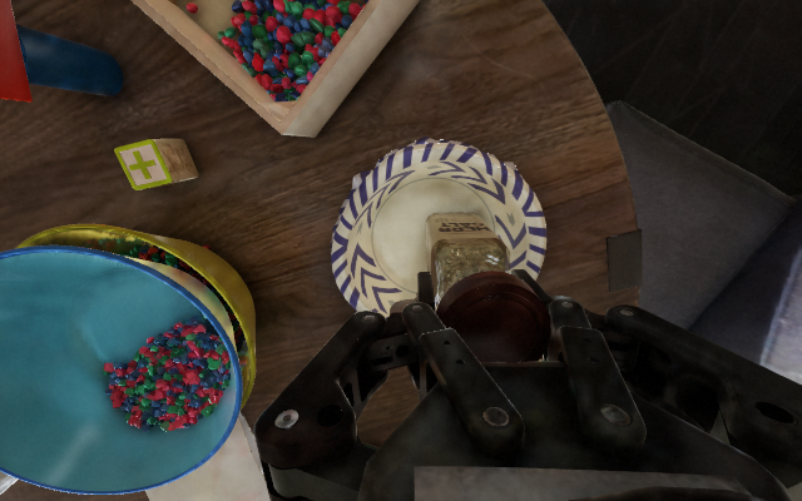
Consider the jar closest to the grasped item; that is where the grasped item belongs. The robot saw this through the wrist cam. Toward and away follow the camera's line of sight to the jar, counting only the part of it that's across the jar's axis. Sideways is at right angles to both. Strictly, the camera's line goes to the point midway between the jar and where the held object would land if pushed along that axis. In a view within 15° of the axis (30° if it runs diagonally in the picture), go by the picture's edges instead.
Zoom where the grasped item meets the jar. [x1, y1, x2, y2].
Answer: [390, 190, 610, 410]
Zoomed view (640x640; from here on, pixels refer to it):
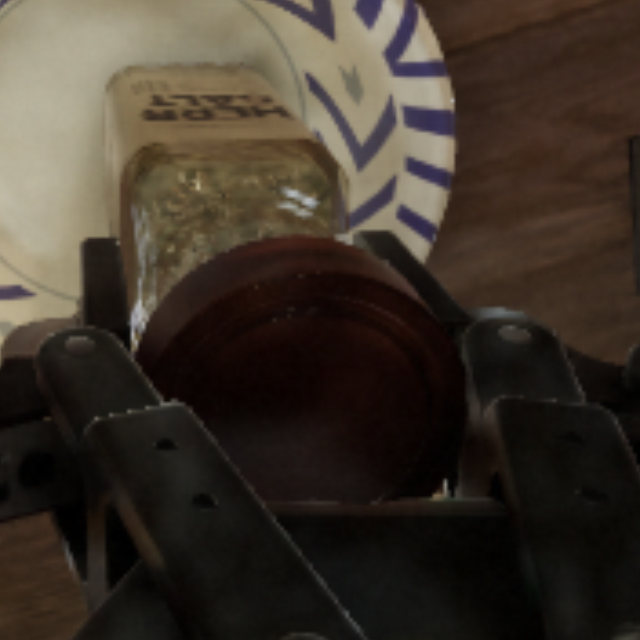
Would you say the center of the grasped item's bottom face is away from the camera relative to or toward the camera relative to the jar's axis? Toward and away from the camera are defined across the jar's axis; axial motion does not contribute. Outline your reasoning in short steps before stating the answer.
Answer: Leading end at (282, 374), jar at (260, 321)
Gap along the axis ≈ 25.4 mm
Pushed straight on, it lands at (246, 293)
Its miss has a component of 30.9 px toward the camera
Scale that way ≈ 5.26 px/mm
Offset = 30.9 / 5.26 = 5.9 mm
Answer: Toward
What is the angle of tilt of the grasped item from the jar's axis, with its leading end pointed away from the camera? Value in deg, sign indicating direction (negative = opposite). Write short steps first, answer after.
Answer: Leading end at (282, 374)
10 mm back along its center line: (300, 413)
If it were straight, that would be at (300, 414)
The difference has a component of 0.8 px toward the camera
At about 6.49 px/mm, that's 0.8 / 6.49 = 0.1 mm
Its rear end leans asin(0.1 / 10) = 1° that way, so its leading end points away from the camera
Answer: 1
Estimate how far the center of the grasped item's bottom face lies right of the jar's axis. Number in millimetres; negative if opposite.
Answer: -0.4
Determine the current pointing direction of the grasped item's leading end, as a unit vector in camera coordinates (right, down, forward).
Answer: [0.03, -0.32, 0.95]
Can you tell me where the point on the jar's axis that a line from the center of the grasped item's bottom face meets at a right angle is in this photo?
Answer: (299, 405)
